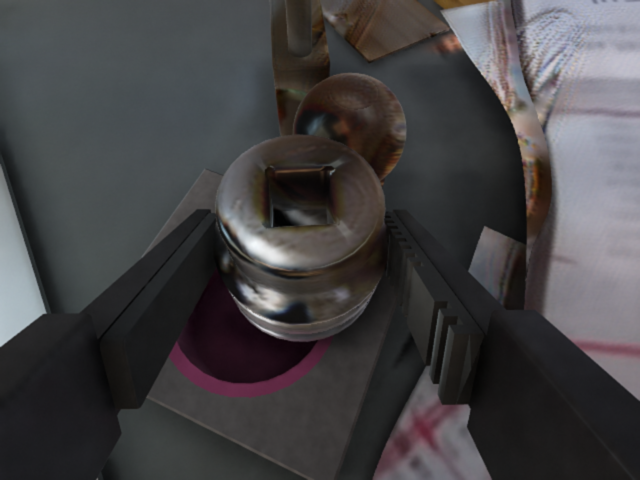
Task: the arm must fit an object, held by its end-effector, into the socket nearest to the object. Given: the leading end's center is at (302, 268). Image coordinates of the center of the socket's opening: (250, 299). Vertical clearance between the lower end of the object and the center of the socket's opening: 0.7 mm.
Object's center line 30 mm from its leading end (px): (301, 215)
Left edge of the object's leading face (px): (230, 287)
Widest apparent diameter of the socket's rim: 162 px
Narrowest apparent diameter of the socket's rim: 148 px
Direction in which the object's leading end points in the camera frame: [-0.03, 0.46, 0.89]
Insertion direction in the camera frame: [-0.02, 0.45, 0.89]
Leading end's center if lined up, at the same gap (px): (250, 299)
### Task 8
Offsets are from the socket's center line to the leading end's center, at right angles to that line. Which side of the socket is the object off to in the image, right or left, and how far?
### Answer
Right, 16.7 mm
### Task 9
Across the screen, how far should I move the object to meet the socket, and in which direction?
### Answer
16.7 mm to the left
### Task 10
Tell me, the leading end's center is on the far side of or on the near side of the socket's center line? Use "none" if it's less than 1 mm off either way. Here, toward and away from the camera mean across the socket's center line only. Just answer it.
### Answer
Far side
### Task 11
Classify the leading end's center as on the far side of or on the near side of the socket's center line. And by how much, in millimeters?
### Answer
Far side, 5.0 mm
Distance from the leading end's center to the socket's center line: 17.4 mm
